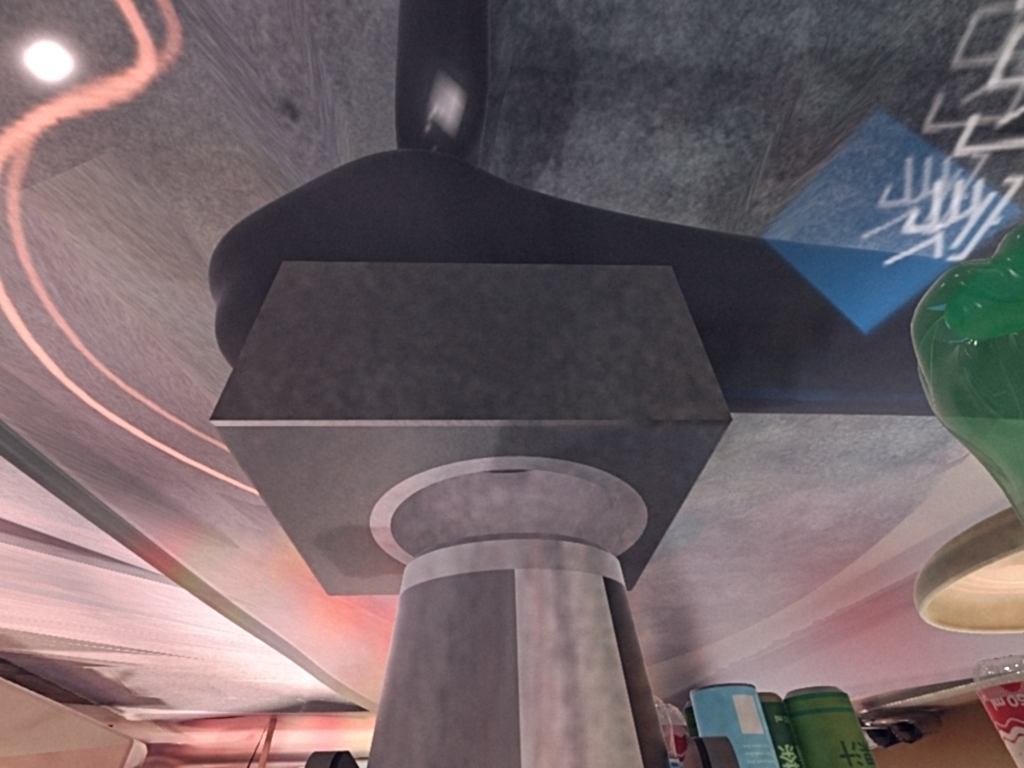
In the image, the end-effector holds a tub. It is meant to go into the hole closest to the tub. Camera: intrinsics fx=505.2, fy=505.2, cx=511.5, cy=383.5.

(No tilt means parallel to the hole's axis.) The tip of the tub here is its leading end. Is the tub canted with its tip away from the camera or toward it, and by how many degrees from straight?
Tip toward the camera, 7°
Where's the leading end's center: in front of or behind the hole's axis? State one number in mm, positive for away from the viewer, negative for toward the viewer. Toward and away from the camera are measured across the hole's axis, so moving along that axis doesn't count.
+0.7
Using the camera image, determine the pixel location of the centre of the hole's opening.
(509, 532)
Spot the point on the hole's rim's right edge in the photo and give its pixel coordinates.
(626, 528)
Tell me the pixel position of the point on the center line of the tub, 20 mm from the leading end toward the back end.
(514, 657)
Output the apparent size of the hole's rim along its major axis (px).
237 px
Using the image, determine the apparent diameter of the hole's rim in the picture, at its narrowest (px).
106 px
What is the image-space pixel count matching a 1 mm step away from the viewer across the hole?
1.7
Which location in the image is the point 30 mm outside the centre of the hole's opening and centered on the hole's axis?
(513, 662)
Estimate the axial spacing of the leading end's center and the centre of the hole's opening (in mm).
8.4 mm
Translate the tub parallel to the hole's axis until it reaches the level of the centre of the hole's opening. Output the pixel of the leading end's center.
(511, 533)
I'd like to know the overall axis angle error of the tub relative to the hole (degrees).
7°
